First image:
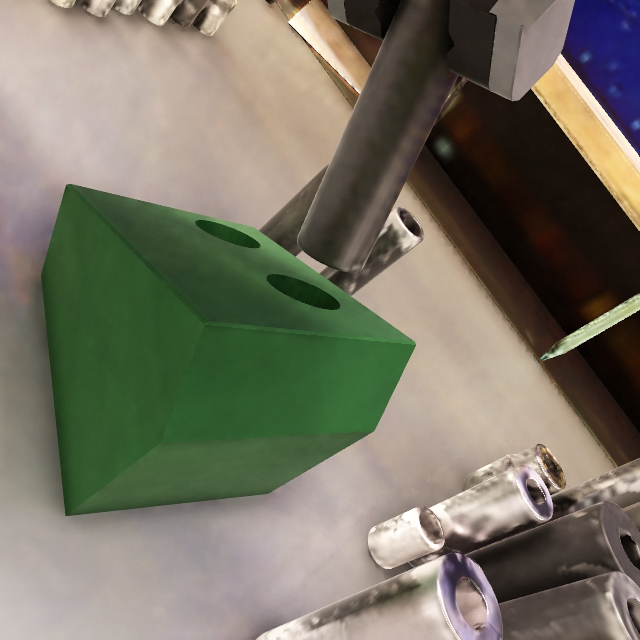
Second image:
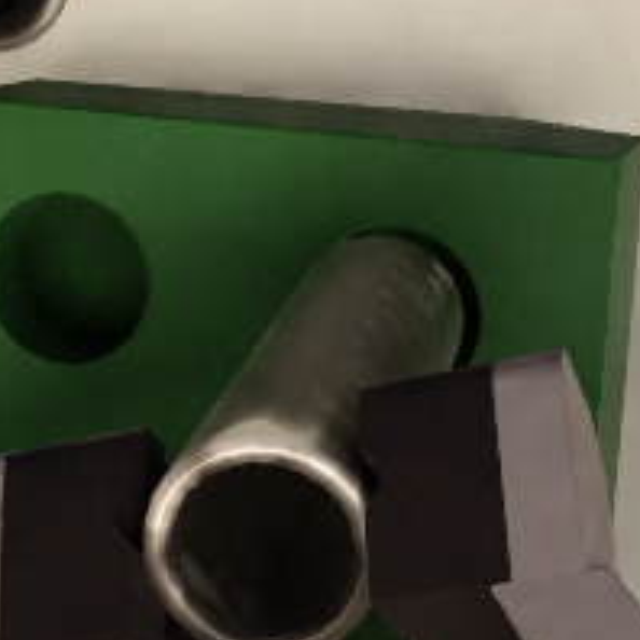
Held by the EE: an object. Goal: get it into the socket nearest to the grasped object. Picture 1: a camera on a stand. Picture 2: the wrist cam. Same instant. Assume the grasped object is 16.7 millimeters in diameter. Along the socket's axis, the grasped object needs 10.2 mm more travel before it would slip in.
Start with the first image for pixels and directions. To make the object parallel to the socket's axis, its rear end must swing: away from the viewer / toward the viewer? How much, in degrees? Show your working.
If it were straight, the object would be seen about 79° from end-on
It's seen about 72° from end-on
Its rear end leans 79 - 72 = 7° toward the viewer, so its leading end points away from the viewer
Answer: away, 7 deg
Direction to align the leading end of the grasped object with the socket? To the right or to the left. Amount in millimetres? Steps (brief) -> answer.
Leading end at (328, 255), socket at (303, 291)
Gap along the axis ≈ 10.2 mm
Pushed straight in, it lands at (312, 294)
Its miss has a component of 9.2 px to the right
Scale that way ≈ 4.23 px/mm
Offset = 9.2 / 4.23 = 2.2 mm
Answer: left, 2.2 mm
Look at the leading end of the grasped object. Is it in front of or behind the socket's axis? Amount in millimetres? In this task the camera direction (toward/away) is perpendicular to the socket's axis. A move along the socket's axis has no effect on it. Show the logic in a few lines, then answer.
The first image: leading end at (328, 255), socket at (303, 291)
The second image: leading end at (380, 316), socket at (392, 315)
Let g be the gap along the axis, d the offset away from the first image's camera, and s the offset to the right in the first image
s ≈ 2.2 mm
In the first image it looks 10.0 mm out along the axis: 0.97 g + 0.25 d = 10.0
In the second image it looks -0.7 mm across the axis (down is positive): -1.0 d - 0.06 s = -0.7
Solving: g = 10.2 mm, d = 0.6 mm
Answer: behind, 0.6 mm
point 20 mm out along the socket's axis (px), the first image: (336, 212)
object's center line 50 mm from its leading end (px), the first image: (429, 39)
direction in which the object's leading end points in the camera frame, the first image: [-0.40, 0.82, 0.41]
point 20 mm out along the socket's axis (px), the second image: (342, 354)
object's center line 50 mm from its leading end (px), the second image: (294, 489)
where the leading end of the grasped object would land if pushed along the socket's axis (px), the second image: (404, 298)
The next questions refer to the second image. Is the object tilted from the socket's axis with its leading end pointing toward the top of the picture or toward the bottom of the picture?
up
